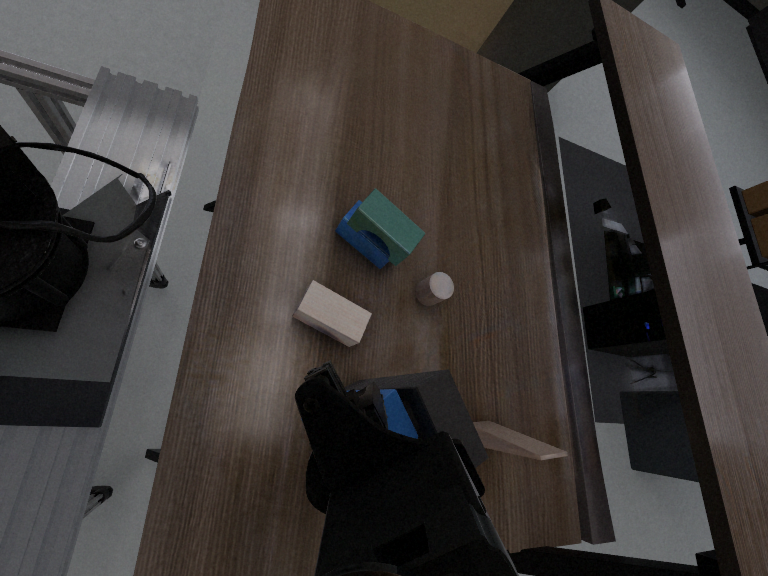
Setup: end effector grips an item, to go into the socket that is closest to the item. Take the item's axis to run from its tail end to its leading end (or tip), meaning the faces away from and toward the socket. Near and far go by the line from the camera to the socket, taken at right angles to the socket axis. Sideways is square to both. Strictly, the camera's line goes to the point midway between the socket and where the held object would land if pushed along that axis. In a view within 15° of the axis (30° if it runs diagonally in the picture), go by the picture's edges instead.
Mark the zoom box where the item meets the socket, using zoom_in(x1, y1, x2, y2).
zoom_in(310, 320, 480, 490)
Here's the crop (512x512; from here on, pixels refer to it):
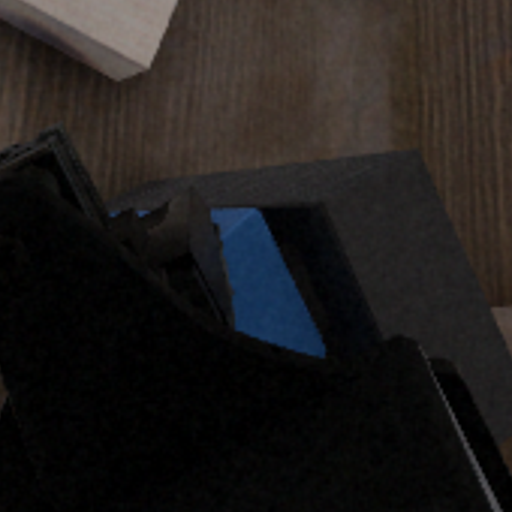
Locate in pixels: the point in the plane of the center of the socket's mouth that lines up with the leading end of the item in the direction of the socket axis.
(241, 246)
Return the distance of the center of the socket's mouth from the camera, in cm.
23.2 cm
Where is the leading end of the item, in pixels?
(191, 274)
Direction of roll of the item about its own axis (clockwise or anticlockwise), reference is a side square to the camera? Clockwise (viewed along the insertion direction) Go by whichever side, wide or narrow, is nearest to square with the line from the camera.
Clockwise
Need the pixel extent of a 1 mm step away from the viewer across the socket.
1.7
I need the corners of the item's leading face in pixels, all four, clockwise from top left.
(79, 211), (259, 204), (331, 353), (138, 329)
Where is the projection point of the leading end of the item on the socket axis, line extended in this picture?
(209, 345)
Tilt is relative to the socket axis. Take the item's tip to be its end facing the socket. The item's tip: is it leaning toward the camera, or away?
away
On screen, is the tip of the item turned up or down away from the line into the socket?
up
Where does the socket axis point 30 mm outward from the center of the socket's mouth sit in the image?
(131, 392)
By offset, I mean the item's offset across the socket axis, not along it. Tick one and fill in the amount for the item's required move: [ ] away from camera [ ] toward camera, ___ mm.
Away from camera, 10.4 mm
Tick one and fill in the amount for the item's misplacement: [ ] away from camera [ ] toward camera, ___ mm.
Toward camera, 10.4 mm
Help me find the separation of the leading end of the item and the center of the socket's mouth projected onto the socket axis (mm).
11.9
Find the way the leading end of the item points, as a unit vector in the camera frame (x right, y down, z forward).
[0.67, -0.36, 0.65]
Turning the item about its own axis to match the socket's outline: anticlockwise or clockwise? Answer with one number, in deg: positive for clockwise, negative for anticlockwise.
-7
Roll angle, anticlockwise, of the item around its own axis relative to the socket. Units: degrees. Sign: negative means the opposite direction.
-7
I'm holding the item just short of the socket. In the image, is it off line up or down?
up
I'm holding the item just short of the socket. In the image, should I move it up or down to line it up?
down
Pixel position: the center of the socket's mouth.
(258, 315)
